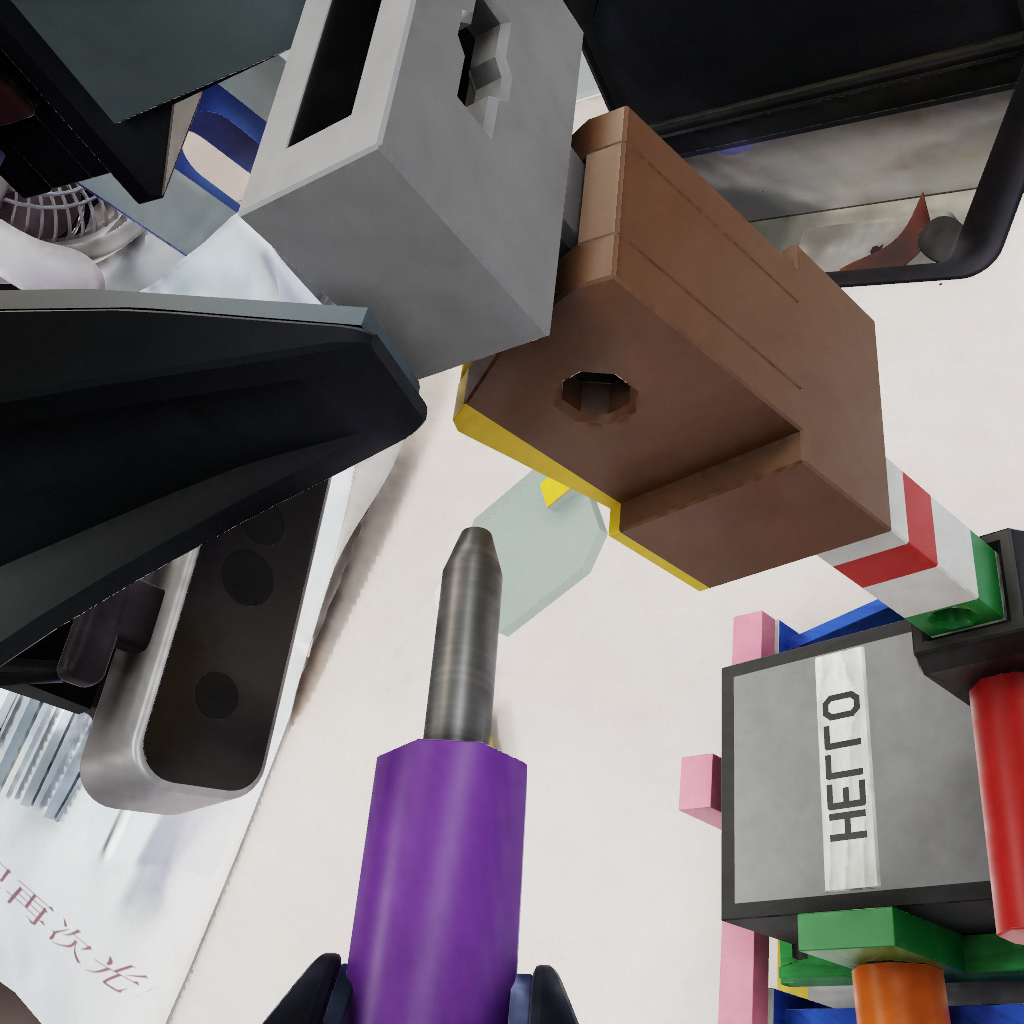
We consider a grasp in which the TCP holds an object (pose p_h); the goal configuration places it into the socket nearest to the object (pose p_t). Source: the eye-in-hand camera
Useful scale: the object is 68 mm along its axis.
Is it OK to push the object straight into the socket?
Not yet. Swing the object's rear end 2 degrees left and 7 degrees away from the camera, pivoting on its leading end. Shift the object 12 mm right and 18 mm toward the camera. Then guide it straight in.
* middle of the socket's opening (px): (595, 398)
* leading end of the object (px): (476, 534)
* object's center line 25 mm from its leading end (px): (458, 726)
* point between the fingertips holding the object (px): (438, 1011)
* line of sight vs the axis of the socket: 53 degrees
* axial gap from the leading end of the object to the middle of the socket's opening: 8 mm
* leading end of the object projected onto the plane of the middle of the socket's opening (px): (484, 476)
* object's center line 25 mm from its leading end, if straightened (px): (448, 736)
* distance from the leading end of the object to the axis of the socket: 22 mm
